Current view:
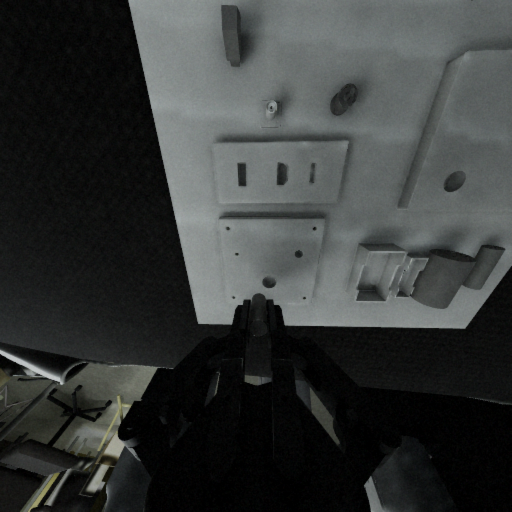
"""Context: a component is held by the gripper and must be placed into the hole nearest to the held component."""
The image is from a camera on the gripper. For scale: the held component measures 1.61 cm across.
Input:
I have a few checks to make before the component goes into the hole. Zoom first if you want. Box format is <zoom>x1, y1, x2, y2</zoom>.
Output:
<zoom>200, 250, 310, 360</zoom>
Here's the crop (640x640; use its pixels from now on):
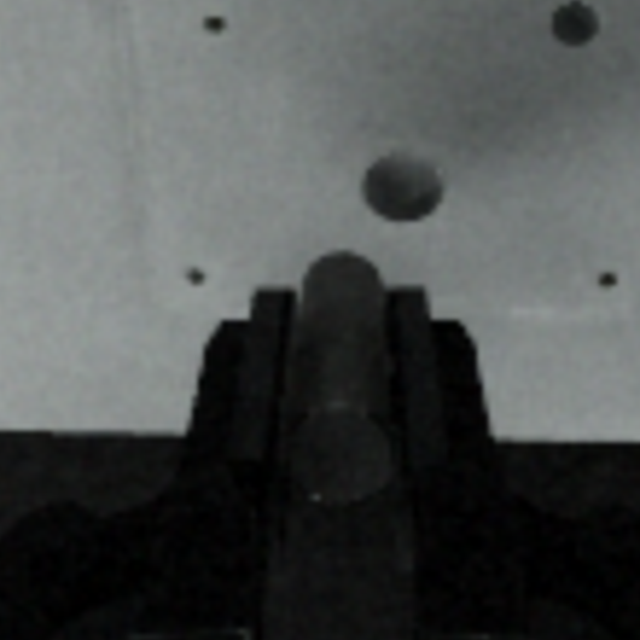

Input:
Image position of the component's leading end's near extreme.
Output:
[340, 250]

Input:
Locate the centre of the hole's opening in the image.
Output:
[403, 187]

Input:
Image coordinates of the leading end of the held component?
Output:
[342, 289]

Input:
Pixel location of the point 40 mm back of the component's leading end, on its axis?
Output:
[339, 416]

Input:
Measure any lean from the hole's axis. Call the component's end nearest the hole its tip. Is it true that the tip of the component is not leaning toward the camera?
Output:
Yes

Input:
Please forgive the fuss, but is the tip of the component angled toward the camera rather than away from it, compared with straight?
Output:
No

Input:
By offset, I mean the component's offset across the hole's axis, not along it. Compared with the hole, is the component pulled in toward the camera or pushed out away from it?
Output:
Pushed out

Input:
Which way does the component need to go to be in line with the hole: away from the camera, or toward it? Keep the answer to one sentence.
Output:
It needs to go toward the camera.

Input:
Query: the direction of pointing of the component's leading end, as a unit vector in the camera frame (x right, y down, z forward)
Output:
[0.03, -0.22, 0.98]
